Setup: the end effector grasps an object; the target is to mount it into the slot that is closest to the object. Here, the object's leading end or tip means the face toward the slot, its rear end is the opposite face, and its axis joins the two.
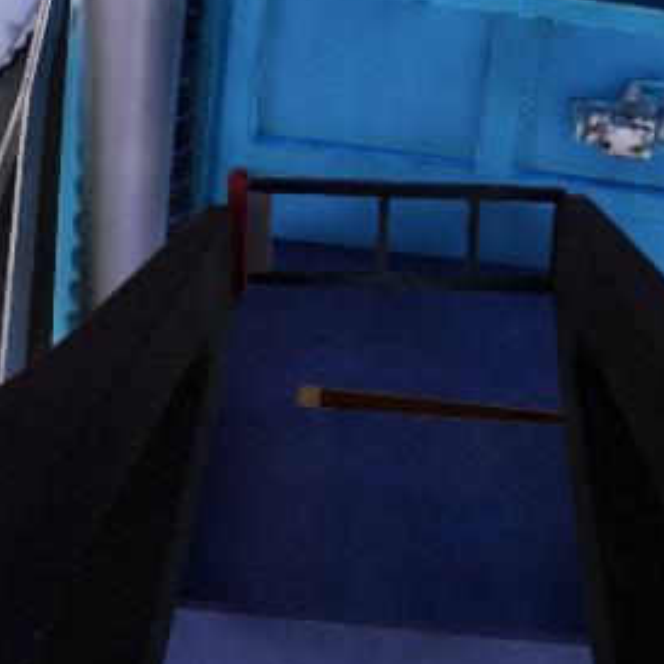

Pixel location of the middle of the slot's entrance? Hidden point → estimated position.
(465, 413)
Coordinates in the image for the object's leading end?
(393, 298)
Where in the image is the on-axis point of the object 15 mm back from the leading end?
(398, 187)
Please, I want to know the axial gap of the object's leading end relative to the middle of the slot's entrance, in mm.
24.7 mm
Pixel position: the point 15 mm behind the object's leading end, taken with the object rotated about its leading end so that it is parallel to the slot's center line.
(409, 189)
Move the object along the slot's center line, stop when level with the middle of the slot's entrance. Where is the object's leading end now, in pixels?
(369, 463)
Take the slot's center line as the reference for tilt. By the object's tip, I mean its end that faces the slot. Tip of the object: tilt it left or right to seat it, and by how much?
Left by 5°
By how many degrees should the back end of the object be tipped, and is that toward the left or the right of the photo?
5°, toward the right.
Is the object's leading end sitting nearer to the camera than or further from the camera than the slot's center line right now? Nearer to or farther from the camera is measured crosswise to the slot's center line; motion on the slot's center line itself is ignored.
nearer
